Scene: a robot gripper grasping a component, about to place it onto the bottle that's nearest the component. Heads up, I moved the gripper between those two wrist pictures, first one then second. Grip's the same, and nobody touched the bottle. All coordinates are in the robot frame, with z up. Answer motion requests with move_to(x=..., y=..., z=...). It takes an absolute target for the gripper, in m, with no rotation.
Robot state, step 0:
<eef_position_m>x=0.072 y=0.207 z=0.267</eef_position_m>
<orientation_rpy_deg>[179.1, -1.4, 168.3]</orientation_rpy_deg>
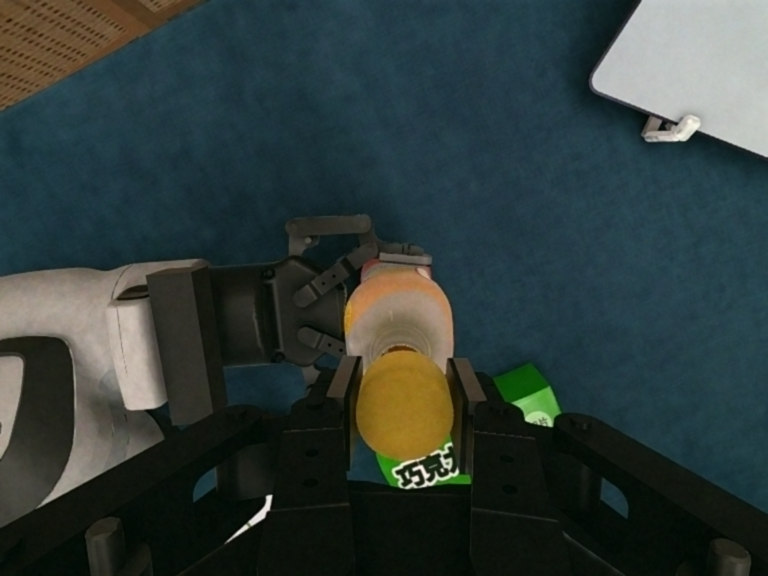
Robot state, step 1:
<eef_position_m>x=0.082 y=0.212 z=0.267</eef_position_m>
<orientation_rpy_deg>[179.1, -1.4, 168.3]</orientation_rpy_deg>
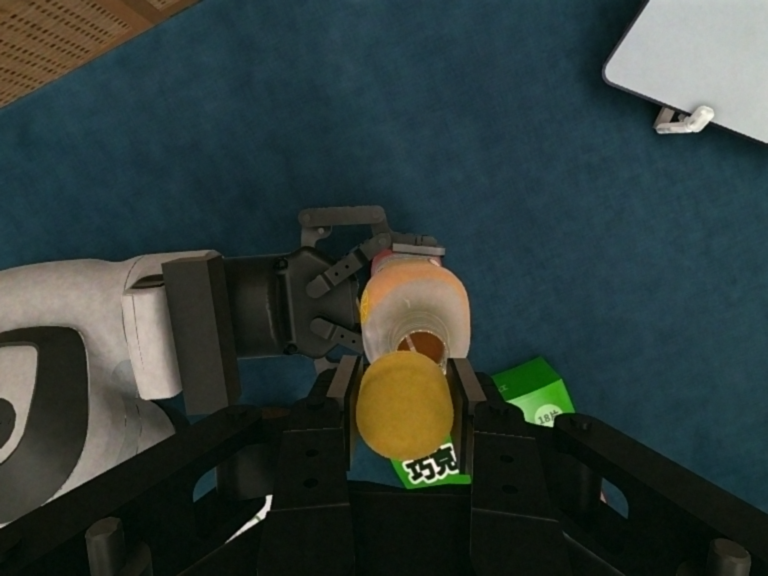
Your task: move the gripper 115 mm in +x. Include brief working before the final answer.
Now at x=0.082 y=0.212 z=0.267
Move by x=0.115 y=0.000 z=0.000
x: 0.082 + 0.115 = 0.197
y: 0.212 + 0.000 = 0.212
z: 0.267 + 0.000 = 0.267
Final answer: move_to(x=0.197, y=0.212, z=0.267)
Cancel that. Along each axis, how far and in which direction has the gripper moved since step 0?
x=0.010 y=0.005 z=0.000
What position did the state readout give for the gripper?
x=0.082 y=0.212 z=0.267
